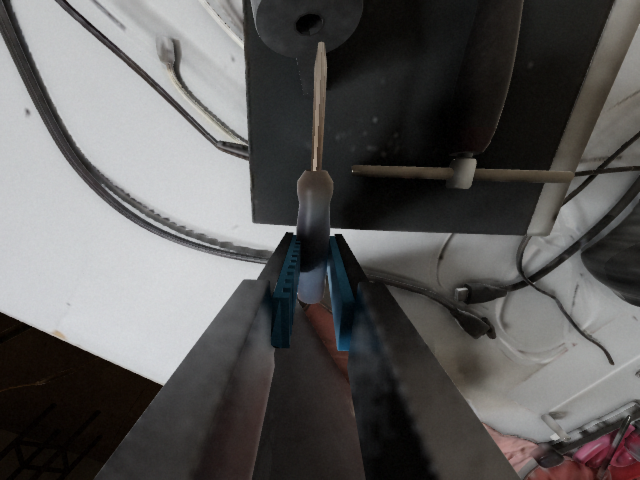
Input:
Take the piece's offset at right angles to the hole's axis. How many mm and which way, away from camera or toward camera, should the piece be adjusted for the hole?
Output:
1.8 mm toward the camera.
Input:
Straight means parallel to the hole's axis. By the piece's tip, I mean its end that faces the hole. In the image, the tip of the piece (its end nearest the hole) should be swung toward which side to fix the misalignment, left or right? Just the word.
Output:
left
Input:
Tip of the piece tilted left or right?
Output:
Right
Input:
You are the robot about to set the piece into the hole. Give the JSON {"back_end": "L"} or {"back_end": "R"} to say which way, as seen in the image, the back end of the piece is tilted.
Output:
{"back_end": "L"}
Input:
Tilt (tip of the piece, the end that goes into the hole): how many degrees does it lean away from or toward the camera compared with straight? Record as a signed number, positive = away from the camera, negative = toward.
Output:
-8°
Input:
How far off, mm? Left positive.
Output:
-3.1 mm
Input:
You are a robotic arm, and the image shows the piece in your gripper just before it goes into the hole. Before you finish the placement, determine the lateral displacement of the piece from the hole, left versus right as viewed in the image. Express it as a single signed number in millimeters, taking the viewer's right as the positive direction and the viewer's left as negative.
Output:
+3.1 mm
